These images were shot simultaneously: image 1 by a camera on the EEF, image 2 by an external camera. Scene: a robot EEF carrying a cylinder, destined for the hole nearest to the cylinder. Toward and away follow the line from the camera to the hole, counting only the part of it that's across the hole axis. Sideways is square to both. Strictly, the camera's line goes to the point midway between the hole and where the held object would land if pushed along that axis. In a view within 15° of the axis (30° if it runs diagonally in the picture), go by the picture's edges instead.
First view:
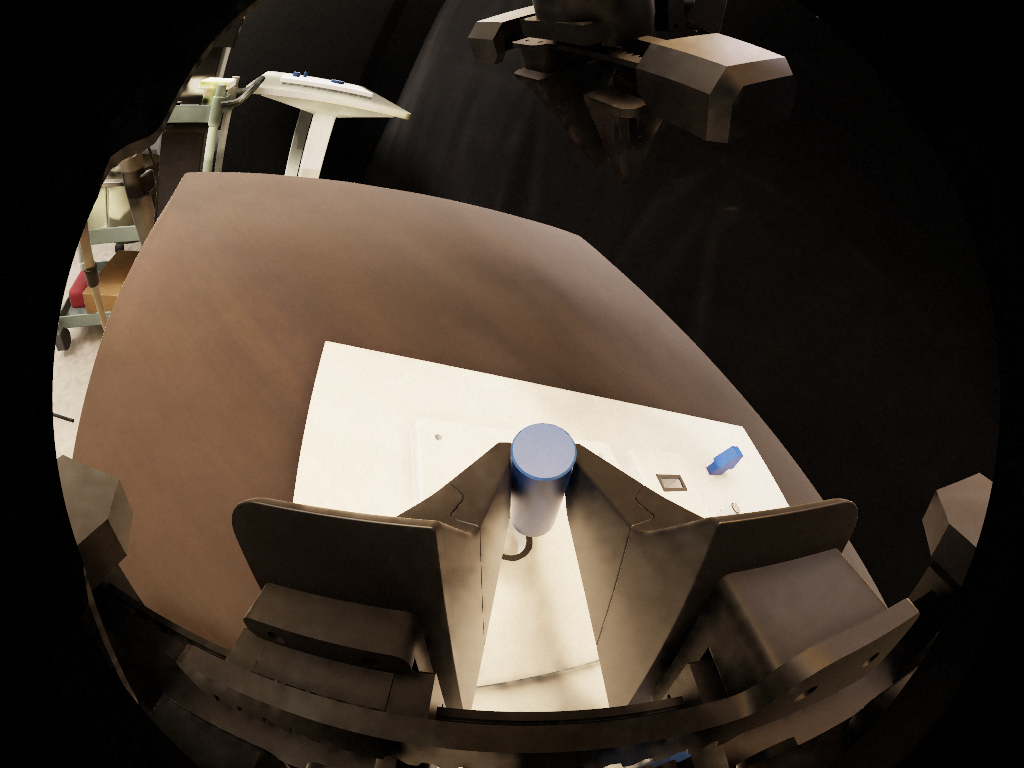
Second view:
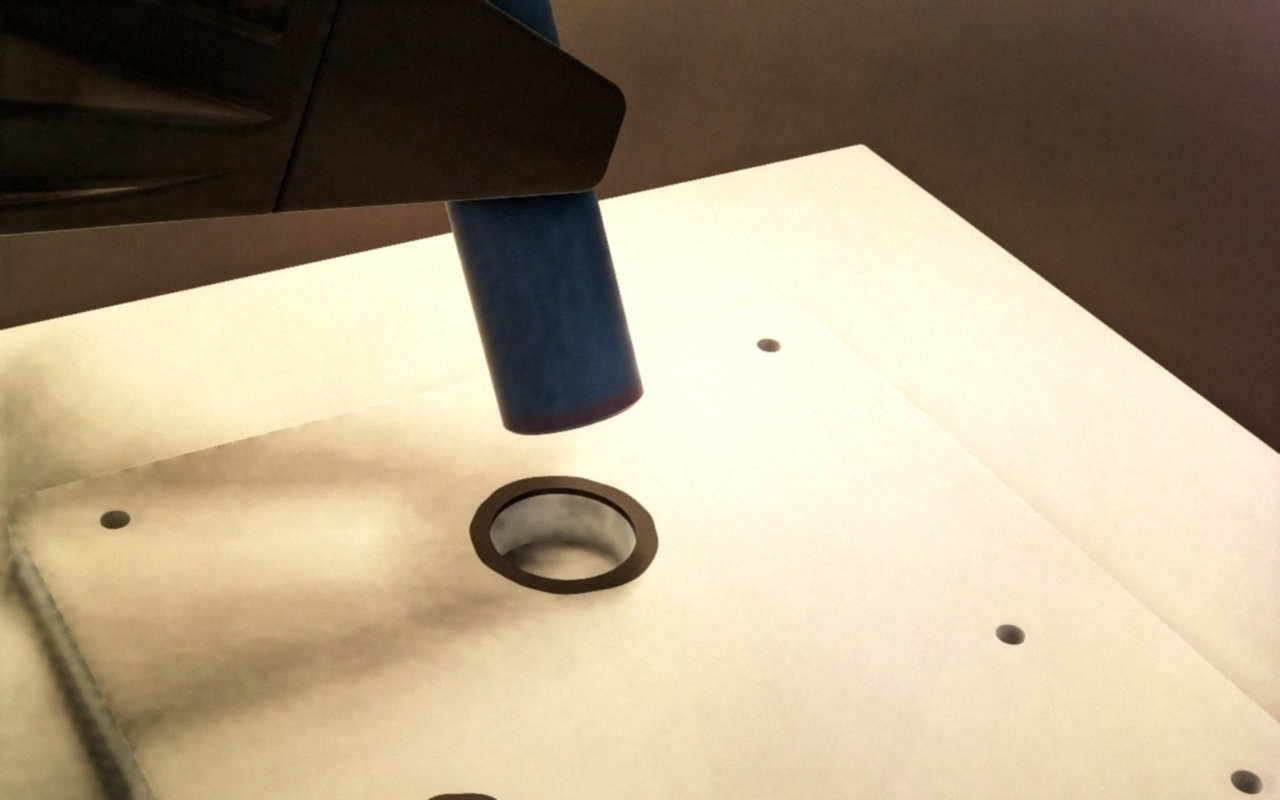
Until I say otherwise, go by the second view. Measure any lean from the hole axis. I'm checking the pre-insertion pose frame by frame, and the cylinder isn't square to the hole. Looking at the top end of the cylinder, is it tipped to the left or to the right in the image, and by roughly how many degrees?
To the left, about 17.8°

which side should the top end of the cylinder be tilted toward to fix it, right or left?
right

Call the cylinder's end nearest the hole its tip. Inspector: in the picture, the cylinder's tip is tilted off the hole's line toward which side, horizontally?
Right

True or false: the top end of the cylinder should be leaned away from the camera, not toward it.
False

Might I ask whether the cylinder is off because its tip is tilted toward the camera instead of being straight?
Yes

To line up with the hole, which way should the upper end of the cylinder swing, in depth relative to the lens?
Toward the lens

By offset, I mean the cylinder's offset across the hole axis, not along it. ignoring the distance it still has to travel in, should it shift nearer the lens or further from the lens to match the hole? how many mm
further from the lens, 1.5 mm

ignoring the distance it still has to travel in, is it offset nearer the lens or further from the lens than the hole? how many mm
nearer the lens, 1.5 mm

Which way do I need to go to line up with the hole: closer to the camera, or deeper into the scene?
Deeper into the scene.
